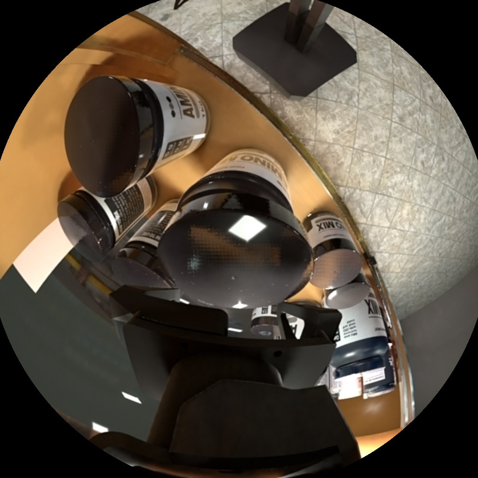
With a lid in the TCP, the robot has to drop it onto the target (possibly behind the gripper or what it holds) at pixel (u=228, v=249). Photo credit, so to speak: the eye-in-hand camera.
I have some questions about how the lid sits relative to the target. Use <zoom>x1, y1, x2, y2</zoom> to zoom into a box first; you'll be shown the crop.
<zoom>120, 110, 410, 400</zoom>
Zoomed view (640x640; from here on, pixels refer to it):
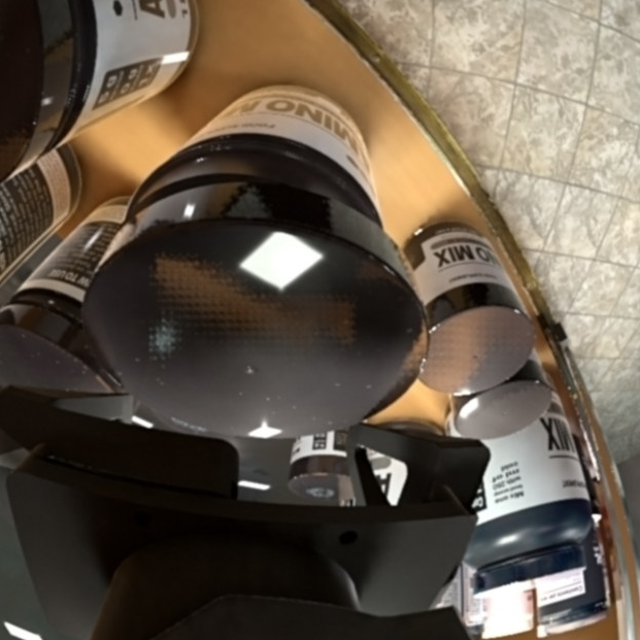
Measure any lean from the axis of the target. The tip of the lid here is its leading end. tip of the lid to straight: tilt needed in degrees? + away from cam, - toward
+4°
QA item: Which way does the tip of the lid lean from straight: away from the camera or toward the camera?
The tip leans 4° toward the camera.
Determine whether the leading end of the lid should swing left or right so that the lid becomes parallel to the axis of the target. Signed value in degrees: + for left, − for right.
-6
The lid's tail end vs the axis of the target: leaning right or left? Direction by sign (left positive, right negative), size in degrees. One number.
-6
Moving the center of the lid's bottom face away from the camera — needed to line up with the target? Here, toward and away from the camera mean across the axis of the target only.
yes
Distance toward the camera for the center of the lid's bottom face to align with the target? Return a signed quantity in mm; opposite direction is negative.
-2.1
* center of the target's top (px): (239, 307)
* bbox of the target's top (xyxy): [110, 173, 383, 393]
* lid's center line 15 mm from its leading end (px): (252, 359)
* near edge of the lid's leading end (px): (302, 188)
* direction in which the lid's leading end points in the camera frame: [0.07, -0.69, 0.72]
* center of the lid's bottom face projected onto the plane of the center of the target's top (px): (260, 309)
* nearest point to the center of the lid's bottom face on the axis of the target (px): (233, 325)
